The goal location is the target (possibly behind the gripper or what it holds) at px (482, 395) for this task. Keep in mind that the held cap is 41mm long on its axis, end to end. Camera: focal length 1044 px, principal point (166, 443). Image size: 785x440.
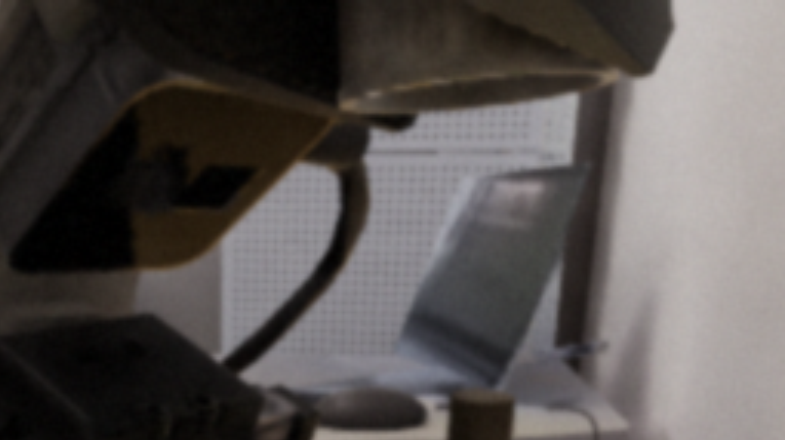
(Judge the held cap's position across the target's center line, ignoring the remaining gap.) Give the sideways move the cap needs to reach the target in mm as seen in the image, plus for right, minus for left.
+3 mm
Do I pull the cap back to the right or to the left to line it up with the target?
right
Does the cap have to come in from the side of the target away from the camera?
Yes
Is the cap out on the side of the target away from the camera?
Yes
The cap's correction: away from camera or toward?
Toward the camera.
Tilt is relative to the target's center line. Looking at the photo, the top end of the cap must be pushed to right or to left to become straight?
right
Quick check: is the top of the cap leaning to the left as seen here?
Yes.
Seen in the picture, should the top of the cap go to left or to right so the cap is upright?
right
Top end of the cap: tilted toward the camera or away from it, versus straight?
Away
